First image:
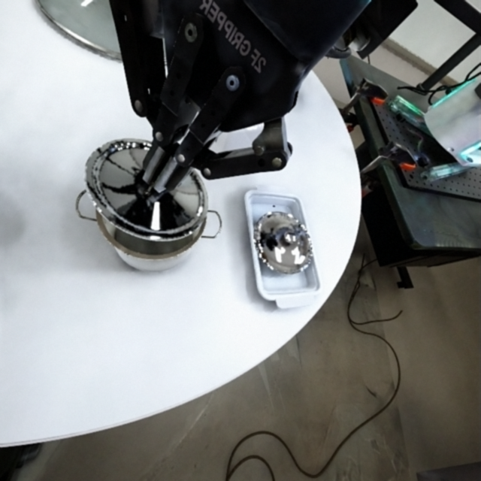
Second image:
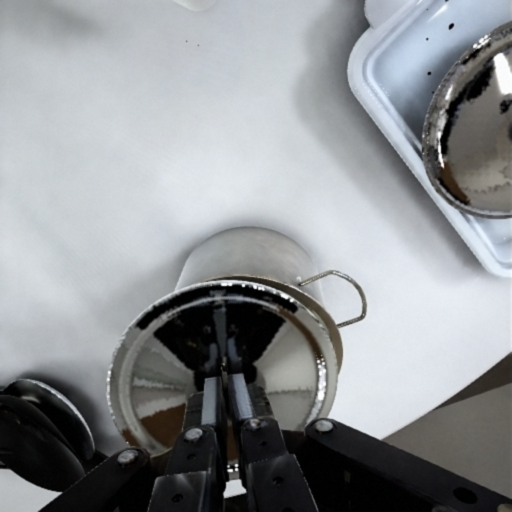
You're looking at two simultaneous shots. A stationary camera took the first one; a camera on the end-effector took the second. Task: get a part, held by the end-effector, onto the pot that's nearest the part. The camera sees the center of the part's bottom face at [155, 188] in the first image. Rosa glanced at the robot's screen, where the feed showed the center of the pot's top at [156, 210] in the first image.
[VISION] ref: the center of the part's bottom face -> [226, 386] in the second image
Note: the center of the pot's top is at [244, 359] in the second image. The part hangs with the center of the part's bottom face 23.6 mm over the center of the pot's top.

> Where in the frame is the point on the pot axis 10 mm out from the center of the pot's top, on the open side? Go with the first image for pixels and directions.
[156, 204]

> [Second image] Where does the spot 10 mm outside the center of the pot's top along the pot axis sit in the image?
[243, 373]

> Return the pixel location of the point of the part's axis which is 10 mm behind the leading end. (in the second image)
[227, 401]

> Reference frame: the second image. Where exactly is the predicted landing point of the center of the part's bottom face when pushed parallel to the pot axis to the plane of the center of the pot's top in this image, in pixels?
[230, 349]

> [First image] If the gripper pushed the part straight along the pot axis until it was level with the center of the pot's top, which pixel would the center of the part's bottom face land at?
[155, 202]

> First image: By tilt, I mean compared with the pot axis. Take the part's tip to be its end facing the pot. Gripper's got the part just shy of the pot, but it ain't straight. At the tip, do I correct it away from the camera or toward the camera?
Away

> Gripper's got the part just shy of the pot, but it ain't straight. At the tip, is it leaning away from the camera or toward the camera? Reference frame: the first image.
Toward

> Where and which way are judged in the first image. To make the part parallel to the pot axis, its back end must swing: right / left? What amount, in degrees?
14° left

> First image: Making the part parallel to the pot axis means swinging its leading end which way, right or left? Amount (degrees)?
14° right

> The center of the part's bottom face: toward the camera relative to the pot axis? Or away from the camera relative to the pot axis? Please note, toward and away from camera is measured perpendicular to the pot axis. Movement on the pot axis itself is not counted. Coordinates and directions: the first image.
away

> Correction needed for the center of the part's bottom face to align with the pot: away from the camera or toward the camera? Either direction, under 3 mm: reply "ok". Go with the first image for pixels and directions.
toward
